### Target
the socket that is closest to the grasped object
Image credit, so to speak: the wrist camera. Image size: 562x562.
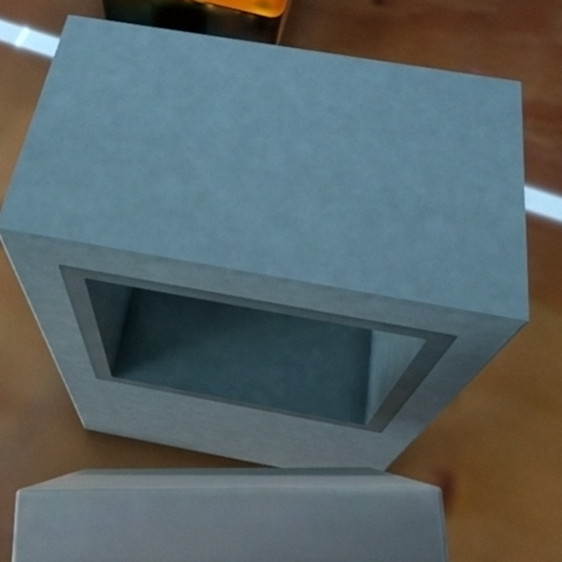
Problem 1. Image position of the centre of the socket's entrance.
[243, 361]
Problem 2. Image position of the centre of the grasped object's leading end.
[226, 476]
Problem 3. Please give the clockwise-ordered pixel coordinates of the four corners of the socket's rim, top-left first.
[84, 277], [426, 339], [366, 425], [111, 376]
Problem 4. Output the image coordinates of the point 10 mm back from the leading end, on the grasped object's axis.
[228, 542]
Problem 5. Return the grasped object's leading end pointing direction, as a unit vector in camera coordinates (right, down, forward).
[-0.01, -0.93, 0.37]
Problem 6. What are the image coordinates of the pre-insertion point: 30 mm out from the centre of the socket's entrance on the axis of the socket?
[218, 520]
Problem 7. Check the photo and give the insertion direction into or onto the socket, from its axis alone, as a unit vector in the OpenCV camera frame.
[0.18, -0.81, 0.55]
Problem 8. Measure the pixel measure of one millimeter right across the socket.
4.9
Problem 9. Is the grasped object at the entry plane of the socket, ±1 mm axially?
no
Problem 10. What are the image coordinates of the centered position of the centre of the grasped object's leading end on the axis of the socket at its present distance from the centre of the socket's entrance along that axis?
[222, 494]
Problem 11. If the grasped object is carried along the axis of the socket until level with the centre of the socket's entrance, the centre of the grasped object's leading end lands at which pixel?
[248, 331]
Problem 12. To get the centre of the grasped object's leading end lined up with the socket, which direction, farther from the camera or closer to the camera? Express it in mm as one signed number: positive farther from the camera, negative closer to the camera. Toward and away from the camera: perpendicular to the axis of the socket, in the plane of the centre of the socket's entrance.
19
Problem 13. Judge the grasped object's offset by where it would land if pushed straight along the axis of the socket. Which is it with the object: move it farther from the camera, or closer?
Move it farther from the camera, 19 mm.
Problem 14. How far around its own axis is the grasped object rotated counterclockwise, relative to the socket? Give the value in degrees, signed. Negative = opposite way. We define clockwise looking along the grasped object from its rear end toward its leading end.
0.7
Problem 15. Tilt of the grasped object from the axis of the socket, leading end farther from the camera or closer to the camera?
closer
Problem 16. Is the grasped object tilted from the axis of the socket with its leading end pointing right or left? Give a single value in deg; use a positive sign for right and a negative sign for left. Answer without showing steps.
-10.7
